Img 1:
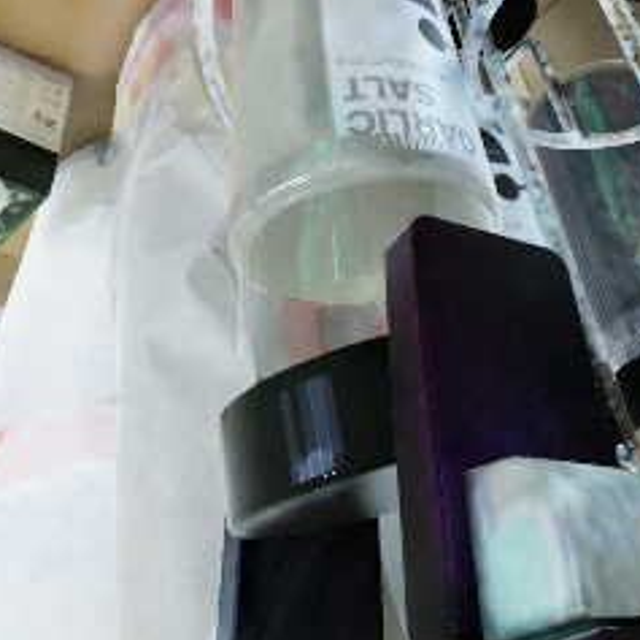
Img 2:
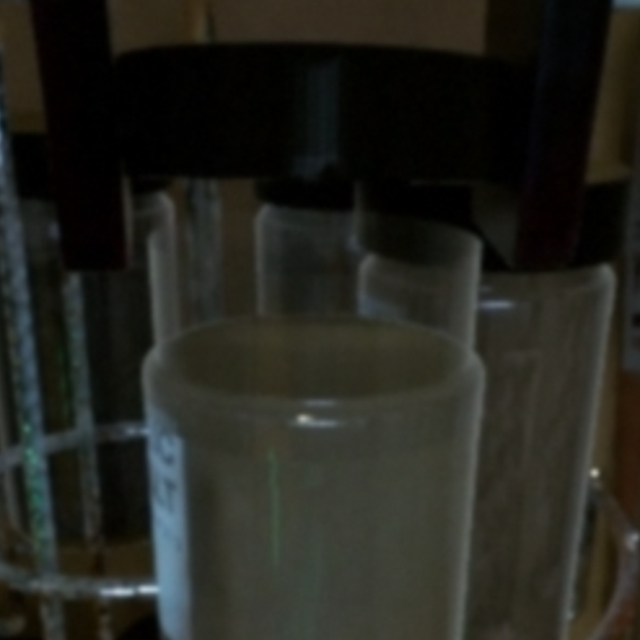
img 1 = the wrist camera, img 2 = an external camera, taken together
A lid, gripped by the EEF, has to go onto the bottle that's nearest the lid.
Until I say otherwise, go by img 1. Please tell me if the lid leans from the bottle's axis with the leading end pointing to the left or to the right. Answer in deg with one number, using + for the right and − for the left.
-6.0

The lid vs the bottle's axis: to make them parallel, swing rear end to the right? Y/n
no

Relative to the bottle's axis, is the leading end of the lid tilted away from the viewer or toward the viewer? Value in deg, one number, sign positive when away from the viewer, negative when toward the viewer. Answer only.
-5.0
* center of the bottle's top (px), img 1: (368, 250)
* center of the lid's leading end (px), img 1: (387, 386)
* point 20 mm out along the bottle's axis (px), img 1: (385, 383)
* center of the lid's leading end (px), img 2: (312, 179)
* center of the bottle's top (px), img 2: (313, 351)
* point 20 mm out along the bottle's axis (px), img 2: (314, 183)
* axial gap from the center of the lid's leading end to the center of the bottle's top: 20.5 mm
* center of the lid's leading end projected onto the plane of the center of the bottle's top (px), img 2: (312, 351)
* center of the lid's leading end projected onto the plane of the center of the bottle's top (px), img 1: (369, 250)

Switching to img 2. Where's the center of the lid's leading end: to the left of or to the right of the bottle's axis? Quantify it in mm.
left, 0.2 mm
